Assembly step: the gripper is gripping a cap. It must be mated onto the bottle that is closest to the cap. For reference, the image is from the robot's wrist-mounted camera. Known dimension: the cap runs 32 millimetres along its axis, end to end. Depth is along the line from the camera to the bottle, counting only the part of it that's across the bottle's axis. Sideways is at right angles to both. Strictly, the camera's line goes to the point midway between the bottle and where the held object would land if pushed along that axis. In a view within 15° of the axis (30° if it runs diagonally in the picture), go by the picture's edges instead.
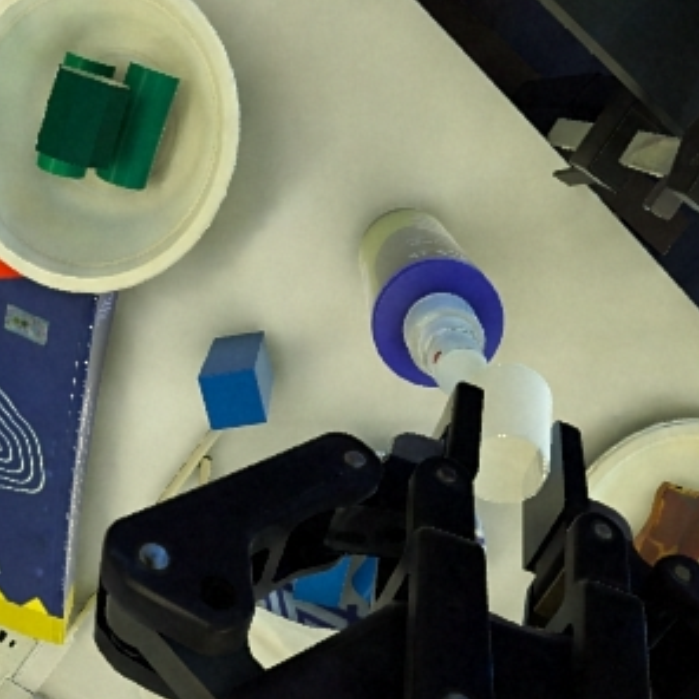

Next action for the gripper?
Swing the cap's rear end 17° right and 2° toward the camera, pivoting on its leading end. Shift the cap 7.6 mm left. Then guide it straight on.
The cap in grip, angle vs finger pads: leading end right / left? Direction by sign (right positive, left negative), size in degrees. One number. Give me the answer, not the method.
0
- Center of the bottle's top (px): (462, 373)
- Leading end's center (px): (506, 401)
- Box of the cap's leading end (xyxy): [462, 362, 551, 437]
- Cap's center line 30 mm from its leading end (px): (504, 467)
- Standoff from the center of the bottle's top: 32.7 mm
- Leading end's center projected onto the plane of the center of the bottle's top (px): (483, 361)
